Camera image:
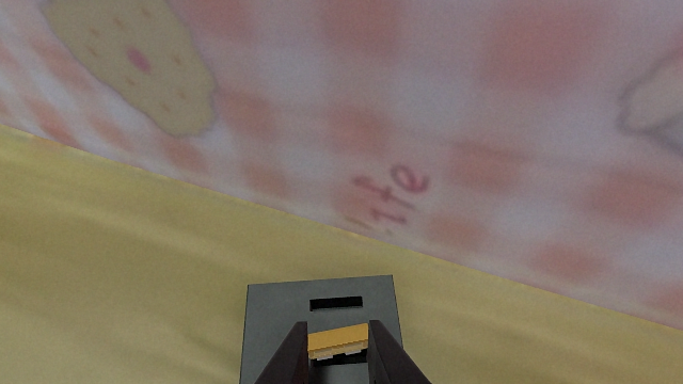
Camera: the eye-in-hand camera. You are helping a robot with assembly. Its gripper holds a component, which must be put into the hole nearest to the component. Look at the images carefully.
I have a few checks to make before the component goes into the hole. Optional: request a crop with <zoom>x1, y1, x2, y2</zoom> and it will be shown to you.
<zoom>290, 254, 420, 384</zoom>
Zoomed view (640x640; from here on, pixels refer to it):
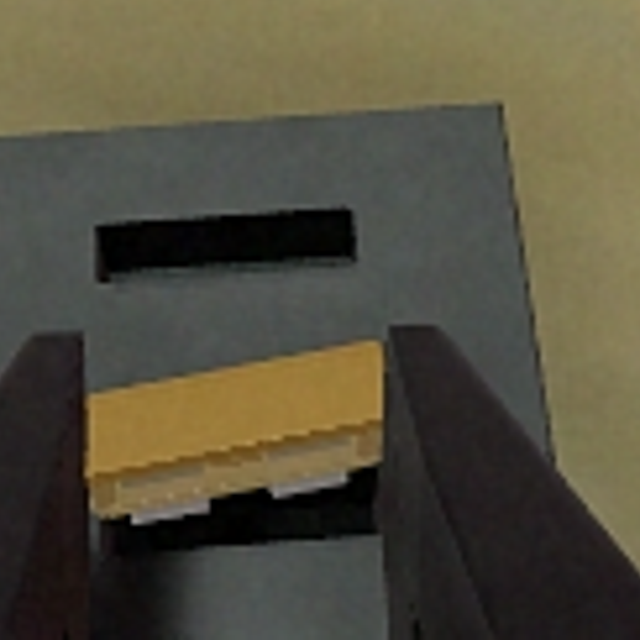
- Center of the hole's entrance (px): (240, 510)
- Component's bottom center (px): (239, 499)
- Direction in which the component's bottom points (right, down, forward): [0.03, 0.63, 0.78]
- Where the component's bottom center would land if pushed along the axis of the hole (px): (242, 521)
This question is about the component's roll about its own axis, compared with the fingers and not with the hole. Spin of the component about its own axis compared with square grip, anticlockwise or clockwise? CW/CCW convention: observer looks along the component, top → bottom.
Anticlockwise
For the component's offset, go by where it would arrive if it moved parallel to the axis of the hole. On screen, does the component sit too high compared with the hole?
No
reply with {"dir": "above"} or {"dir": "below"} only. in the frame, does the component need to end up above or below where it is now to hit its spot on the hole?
{"dir": "above"}
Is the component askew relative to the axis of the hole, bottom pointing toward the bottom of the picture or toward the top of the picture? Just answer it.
Down
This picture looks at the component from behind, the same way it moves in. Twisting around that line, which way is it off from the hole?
Counterclockwise.
